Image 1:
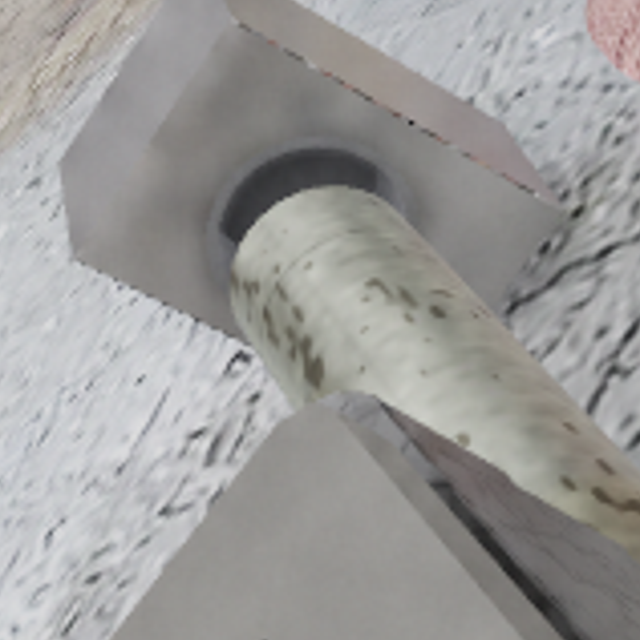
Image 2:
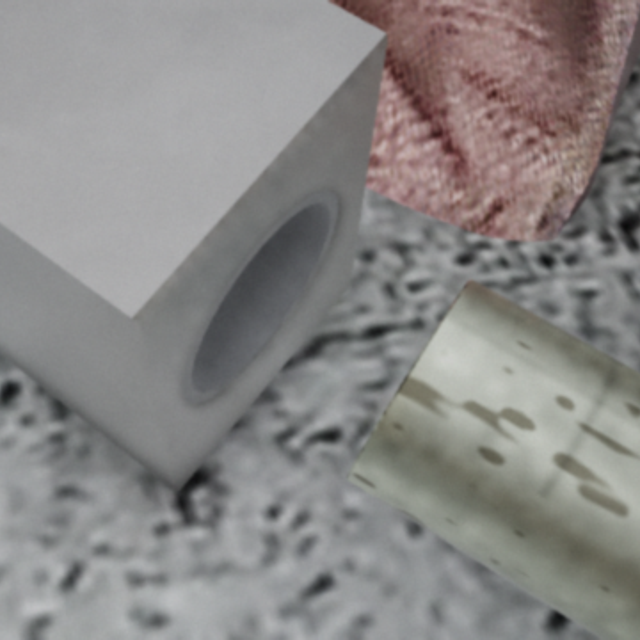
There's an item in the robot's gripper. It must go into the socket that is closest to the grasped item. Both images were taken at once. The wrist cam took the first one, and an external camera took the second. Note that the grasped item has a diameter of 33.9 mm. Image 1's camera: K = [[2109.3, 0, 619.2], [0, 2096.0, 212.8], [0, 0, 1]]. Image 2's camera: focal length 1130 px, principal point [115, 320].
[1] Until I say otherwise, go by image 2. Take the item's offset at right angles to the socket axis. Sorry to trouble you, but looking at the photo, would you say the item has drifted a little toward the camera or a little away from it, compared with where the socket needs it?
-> toward

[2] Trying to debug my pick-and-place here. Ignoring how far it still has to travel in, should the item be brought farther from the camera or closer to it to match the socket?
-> Farther

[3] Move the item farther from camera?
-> Yes

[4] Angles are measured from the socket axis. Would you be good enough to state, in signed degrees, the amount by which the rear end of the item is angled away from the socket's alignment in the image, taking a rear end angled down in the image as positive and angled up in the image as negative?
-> -3°

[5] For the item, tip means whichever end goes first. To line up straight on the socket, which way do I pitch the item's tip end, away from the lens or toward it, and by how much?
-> Away from the lens, 6°

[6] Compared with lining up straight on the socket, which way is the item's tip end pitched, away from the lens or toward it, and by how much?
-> Toward the lens, 6°

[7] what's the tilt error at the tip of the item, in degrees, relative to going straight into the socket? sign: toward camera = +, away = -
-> +6°

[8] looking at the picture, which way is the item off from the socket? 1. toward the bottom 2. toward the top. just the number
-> 2

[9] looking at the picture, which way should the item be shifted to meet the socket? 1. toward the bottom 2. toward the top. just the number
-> 1
